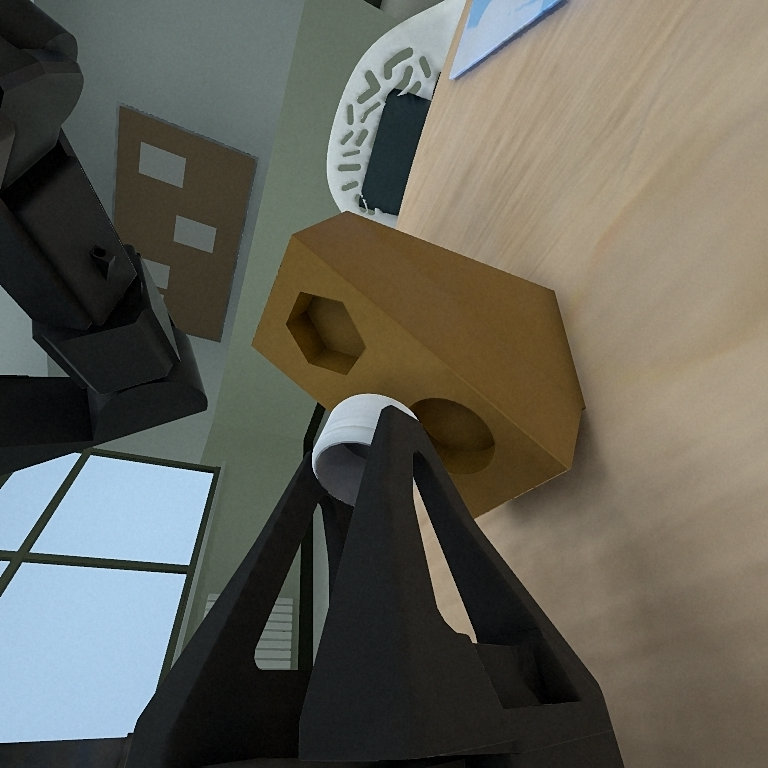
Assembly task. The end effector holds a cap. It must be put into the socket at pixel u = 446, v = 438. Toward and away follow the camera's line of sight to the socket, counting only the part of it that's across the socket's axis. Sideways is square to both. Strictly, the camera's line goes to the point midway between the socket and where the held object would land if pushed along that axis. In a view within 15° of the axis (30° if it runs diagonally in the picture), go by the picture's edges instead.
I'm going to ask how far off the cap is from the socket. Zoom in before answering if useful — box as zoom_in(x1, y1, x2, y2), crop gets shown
zoom_in(220, 270, 550, 600)
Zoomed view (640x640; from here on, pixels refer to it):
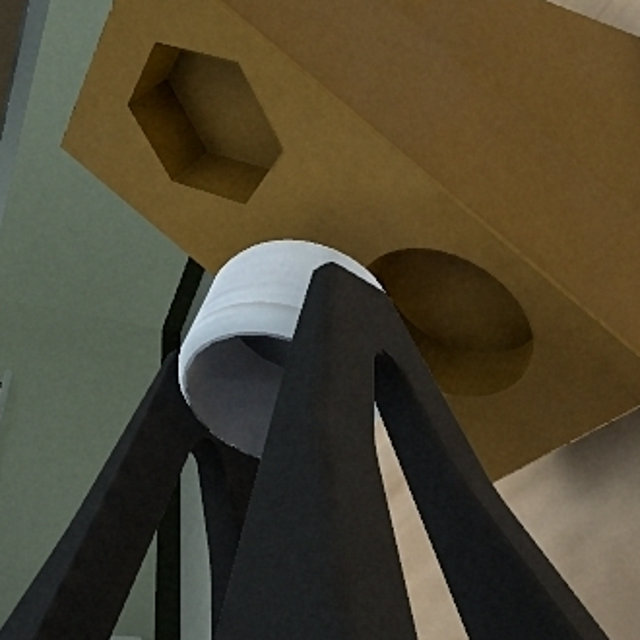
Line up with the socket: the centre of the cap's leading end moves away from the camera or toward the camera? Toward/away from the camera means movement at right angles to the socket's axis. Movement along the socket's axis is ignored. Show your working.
Leading end at x=304, y=309, socket at x=439, y=325
Gap along the axis ≈ 16.0 mm
Pushed straight in, it lands at x=344, y=257
Its miss has a component of 5.0 px toward the camera
Scale that way ≈ 3.75 px/mm
Offset = 5.0 / 3.75 = 1.3 mm
So: away
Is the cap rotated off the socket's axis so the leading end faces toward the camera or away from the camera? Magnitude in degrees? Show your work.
If it were straight, the cap would be seen about 50° from end-on
It's seen about 44° from end-on
Its tail end leans 50 - 44 = 6° toward the camera, so its leading end points away from the camera
So: away, 6 deg
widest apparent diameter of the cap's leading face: 182 px
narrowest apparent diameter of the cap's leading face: 132 px
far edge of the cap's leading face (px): x=276, y=364
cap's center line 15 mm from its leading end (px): x=283, y=371
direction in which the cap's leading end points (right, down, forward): [0.21, -0.57, 0.80]
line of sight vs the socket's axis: 46 deg
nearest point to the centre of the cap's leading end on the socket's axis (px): x=407, y=384
